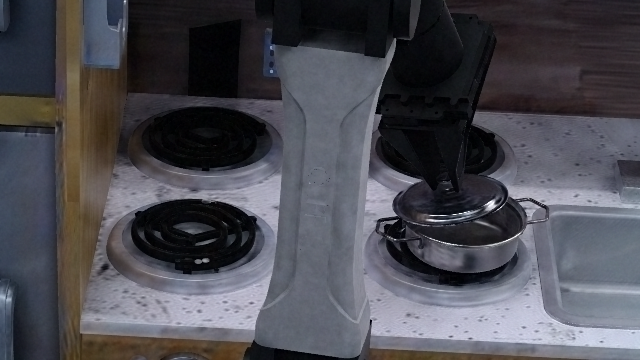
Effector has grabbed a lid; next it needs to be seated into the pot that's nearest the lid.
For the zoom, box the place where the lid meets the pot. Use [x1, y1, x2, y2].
[320, 10, 620, 310]
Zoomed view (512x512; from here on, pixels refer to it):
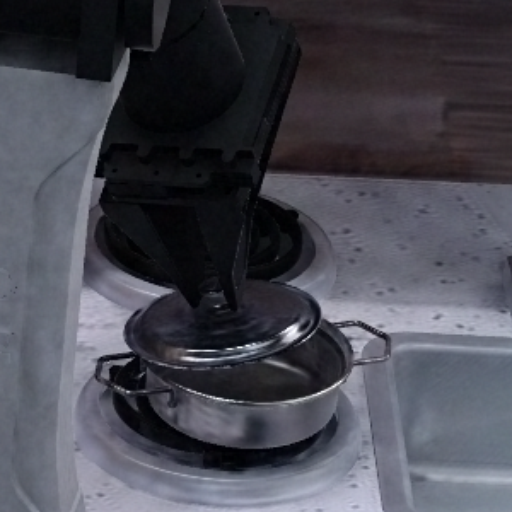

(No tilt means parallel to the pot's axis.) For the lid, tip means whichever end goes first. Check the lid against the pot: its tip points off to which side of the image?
Right

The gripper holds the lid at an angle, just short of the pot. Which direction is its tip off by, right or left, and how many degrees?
Right, 11 degrees

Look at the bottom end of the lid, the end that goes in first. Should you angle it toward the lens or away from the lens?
away

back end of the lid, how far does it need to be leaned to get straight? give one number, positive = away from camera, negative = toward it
-3°
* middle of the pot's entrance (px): [245, 347]
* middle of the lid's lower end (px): [222, 324]
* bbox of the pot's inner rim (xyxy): [142, 296, 348, 401]
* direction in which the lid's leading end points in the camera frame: [0.14, 0.90, 0.42]
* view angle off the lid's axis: 64°
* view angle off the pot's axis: 60°
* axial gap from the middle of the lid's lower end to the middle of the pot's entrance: 11.7 mm
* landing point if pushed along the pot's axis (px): [220, 346]
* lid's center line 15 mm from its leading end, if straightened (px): [225, 296]
